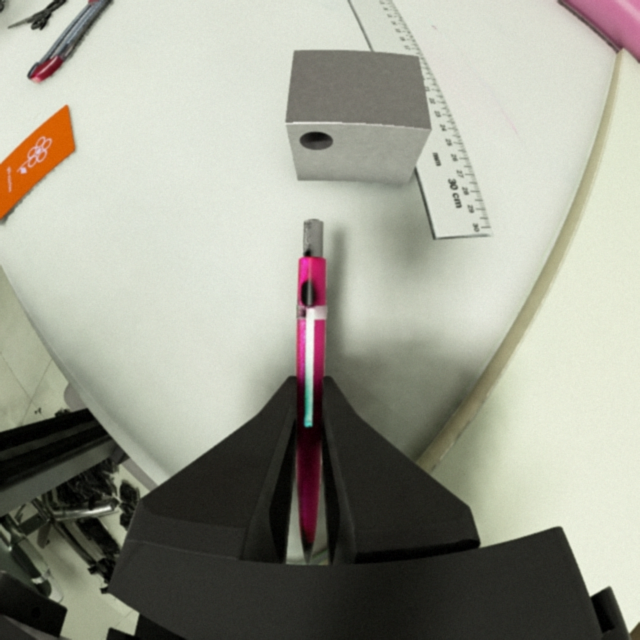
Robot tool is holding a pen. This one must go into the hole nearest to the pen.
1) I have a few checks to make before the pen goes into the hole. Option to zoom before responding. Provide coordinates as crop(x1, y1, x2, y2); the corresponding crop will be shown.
crop(210, 70, 470, 330)
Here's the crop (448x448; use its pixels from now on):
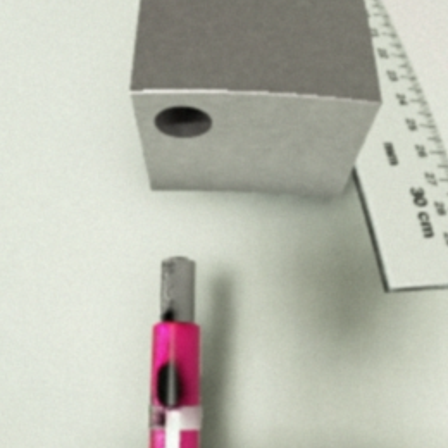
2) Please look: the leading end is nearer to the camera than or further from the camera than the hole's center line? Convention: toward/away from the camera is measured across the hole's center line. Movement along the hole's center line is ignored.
Nearer
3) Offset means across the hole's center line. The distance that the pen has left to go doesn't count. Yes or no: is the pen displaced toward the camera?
Yes
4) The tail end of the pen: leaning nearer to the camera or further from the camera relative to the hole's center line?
Further
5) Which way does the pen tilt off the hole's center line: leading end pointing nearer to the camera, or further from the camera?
Nearer
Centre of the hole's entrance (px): (183, 122)
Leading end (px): (178, 259)
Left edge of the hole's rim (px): (153, 121)
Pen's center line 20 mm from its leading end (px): (175, 360)
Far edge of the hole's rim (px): (182, 138)
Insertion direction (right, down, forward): [0.03, -1.00, 0.07]
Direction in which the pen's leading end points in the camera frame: [0.02, -1.00, -0.07]
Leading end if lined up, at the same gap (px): (176, 263)
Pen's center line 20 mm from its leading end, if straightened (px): (174, 358)
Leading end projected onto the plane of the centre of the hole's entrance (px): (184, 117)
